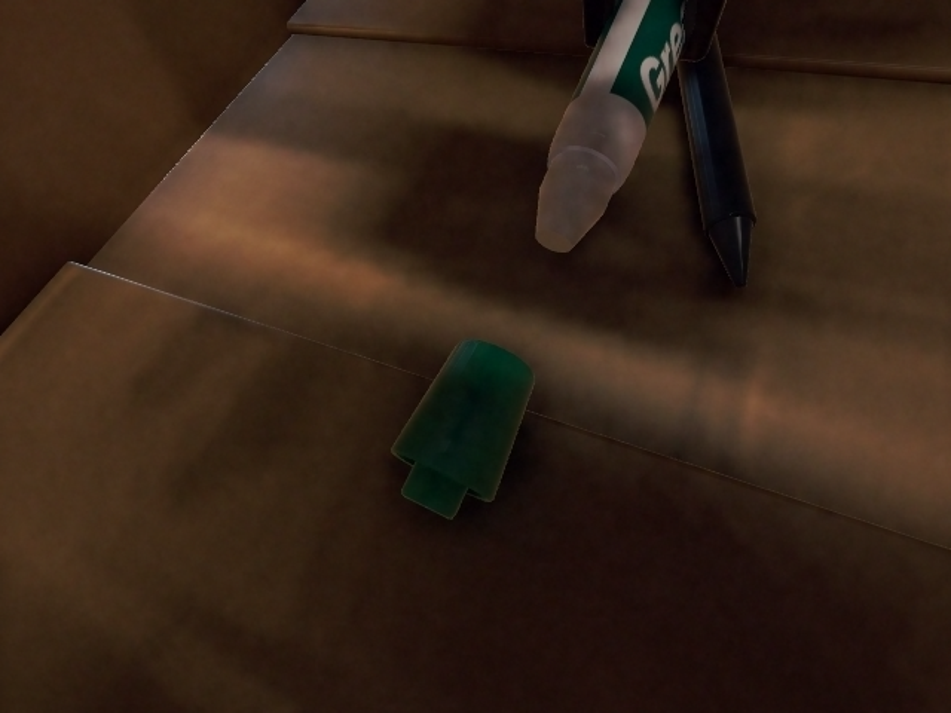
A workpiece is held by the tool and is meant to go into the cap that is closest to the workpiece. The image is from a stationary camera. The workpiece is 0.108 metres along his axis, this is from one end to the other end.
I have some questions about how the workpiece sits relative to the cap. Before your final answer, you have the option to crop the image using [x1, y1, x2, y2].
[250, 90, 750, 590]
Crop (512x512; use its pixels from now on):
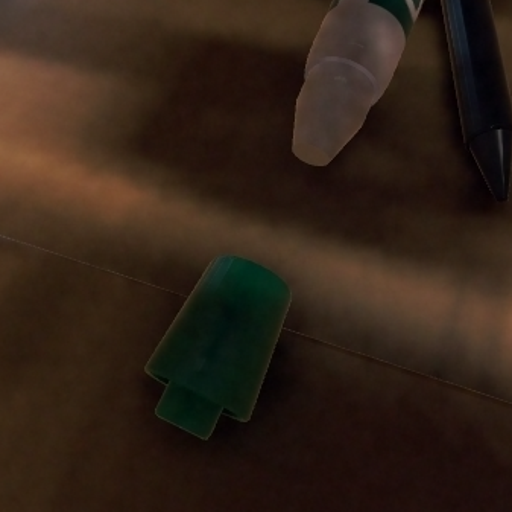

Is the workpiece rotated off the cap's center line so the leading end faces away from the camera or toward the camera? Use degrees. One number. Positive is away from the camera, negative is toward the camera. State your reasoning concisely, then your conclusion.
Leading end at (310, 155)
30 mm back along its center line: (364, 32)
If it were straight, that would be at (357, 57)
The difference has a component of 27.3 px toward the camera
At about 4.23 px/mm, that's 27.3 / 4.23 = 6.5 mm
Its tail end leans asin(6.5 / 30) = 13° that way, so its leading end points away from the camera
Answer: 13

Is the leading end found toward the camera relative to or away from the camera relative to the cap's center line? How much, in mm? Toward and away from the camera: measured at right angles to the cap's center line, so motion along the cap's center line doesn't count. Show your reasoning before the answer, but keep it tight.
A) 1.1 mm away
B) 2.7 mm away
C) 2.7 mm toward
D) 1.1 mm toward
Leading end at (310, 155), cap at (251, 279)
Gap along the axis ≈ 28.7 mm
Pushed straight in, it lands at (253, 274)
Its miss has a component of 5.4 px toward the camera
Scale that way ≈ 2.01 px/mm
Offset = 5.4 / 2.01 = 2.7 mm
Answer: C

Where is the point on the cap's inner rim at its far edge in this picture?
(245, 291)

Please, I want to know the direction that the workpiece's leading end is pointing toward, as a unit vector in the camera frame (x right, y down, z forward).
[-0.41, 0.90, -0.14]

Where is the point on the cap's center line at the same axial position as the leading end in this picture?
(307, 163)
